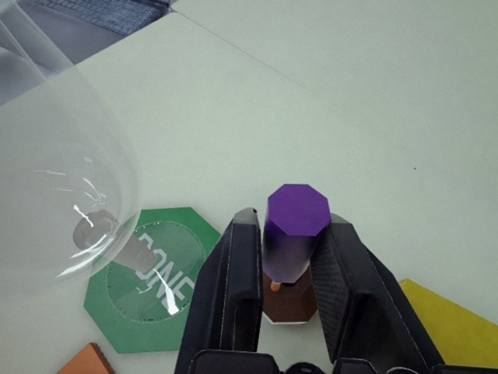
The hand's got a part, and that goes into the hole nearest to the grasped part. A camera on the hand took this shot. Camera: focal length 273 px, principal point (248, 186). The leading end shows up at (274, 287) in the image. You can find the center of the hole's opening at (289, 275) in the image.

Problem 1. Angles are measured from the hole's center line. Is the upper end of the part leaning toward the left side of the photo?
No
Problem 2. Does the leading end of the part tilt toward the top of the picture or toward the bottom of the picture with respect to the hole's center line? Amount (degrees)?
down, 9°
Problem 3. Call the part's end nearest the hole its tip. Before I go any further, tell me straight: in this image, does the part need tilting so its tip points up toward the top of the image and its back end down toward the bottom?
Yes
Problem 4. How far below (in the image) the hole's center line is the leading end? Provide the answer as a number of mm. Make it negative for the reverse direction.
6.6
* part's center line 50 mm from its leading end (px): (287, 246)
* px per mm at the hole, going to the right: 1.9
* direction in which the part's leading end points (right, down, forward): [-0.02, 0.60, 0.80]
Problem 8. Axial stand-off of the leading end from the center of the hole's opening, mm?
Can't tell exactly when looking along the axis: probably 0 to 5 mm. A side view would help.
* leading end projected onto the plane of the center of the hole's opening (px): (274, 288)
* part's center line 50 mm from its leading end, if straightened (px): (281, 267)
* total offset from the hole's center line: 10.4 mm
